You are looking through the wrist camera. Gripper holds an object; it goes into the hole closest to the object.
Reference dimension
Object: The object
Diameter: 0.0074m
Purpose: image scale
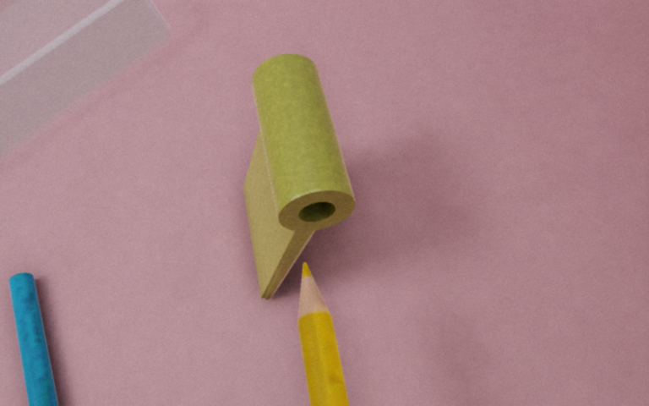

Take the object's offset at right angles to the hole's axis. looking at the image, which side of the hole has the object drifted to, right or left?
left
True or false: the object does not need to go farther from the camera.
True
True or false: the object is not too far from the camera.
False
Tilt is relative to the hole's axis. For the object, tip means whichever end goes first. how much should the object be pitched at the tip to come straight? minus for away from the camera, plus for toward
+3°
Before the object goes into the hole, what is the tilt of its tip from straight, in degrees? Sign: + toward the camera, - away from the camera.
-3°
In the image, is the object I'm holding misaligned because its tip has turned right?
Yes
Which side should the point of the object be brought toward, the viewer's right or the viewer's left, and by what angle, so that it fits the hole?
The viewer's left, 2°
